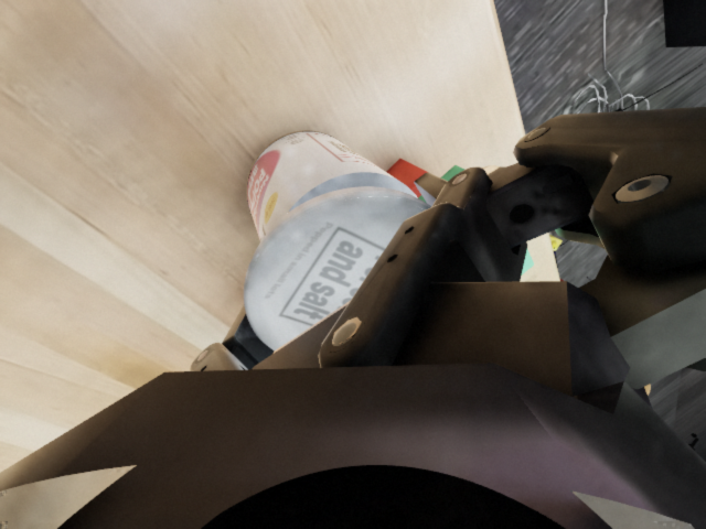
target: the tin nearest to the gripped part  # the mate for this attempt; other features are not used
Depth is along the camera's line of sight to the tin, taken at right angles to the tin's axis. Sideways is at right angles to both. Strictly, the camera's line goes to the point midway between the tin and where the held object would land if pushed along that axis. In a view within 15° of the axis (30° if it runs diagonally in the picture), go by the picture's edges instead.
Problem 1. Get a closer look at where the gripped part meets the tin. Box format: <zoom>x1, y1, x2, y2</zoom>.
<zoom>50, 10, 470, 430</zoom>
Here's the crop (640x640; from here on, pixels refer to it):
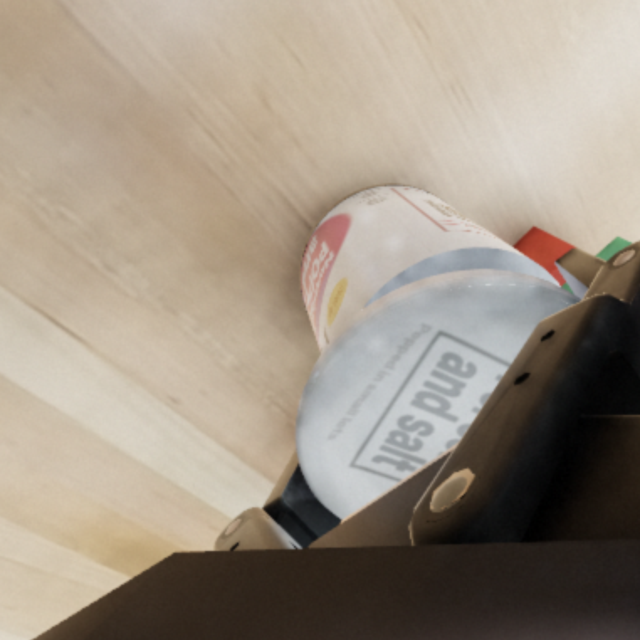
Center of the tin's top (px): (465, 373)
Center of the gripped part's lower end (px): (468, 421)
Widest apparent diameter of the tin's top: 257 px
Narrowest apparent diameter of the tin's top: 210 px
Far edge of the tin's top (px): (517, 448)
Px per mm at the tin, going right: 3.4
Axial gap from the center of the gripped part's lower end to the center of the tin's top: 0.0271 m
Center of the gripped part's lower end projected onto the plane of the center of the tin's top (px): (433, 370)
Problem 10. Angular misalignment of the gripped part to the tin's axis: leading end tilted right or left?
Right
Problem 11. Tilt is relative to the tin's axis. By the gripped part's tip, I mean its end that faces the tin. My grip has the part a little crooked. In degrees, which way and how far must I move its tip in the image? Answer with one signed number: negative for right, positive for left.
11°
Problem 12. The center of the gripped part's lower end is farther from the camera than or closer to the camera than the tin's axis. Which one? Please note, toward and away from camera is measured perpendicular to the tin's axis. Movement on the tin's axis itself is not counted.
Closer
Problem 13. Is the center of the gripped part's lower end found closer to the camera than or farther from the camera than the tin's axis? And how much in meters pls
0.0074 m closer
